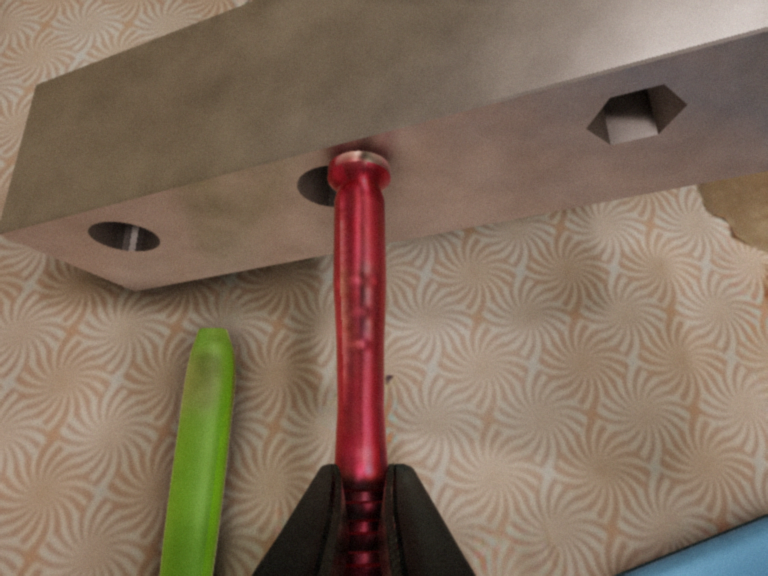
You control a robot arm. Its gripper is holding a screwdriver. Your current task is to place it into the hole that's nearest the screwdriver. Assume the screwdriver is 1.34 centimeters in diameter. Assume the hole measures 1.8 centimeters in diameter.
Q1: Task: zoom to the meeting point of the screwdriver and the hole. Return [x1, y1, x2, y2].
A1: [240, 50, 600, 410]
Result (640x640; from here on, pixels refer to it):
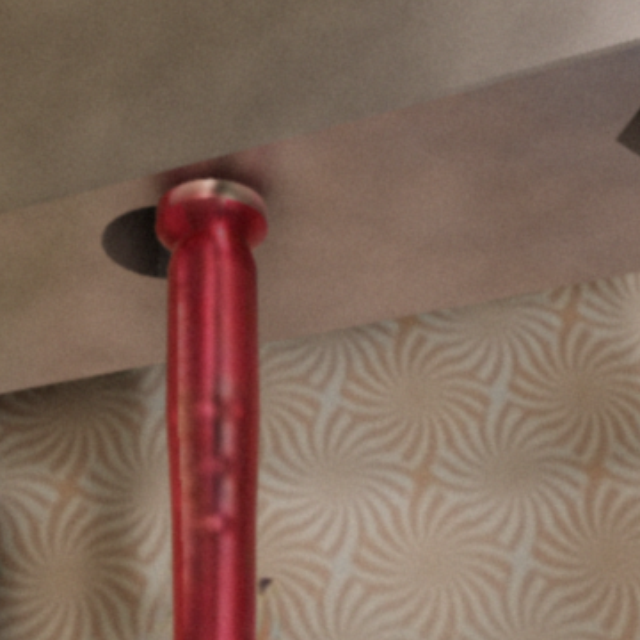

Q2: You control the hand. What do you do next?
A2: Shift the screwdriver 0.5 cm left and 1.0 cm away from the camera. Then slide it straight in.

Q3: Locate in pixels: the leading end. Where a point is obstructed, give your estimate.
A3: (211, 206)

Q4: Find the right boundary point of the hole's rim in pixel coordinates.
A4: (240, 245)

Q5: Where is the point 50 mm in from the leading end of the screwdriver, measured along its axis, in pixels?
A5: (214, 618)

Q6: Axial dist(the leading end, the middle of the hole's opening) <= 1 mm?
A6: Yes

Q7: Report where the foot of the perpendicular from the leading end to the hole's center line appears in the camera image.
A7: (171, 250)

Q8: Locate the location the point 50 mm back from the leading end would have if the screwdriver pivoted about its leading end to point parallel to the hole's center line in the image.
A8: (213, 621)

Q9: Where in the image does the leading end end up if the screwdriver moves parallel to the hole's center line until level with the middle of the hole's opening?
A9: (211, 200)
